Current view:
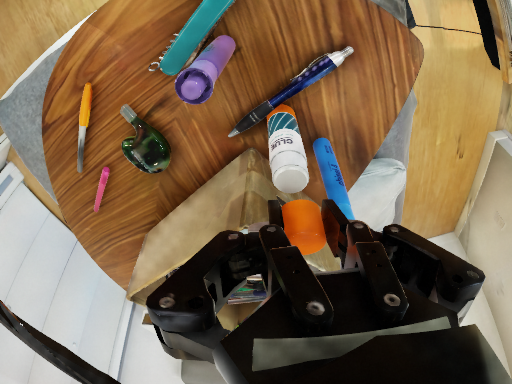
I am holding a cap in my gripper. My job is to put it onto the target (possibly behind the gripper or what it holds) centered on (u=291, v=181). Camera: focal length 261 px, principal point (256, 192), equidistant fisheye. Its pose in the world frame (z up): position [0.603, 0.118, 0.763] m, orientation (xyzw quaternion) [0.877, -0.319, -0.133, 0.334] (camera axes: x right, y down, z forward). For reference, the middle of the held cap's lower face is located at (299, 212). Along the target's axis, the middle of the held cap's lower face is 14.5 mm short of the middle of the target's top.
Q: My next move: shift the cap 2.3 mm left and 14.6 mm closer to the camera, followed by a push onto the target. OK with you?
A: No. Swing the cap's back end 6.6 deg closer to the camera, pivoting on its leading end. Then make that move, and slide it straight on.

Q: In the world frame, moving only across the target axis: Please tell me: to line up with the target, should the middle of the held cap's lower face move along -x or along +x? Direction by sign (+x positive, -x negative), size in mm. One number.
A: 5.1

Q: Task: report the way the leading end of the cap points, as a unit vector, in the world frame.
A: [0.05, 0.10, -0.99]

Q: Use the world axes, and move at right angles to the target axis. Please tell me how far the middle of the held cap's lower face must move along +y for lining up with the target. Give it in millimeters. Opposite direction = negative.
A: 13.9

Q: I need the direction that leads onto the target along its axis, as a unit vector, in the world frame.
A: [0.00, 0.00, -1.00]
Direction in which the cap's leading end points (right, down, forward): [-0.01, -0.75, 0.66]
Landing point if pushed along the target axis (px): (296, 197)
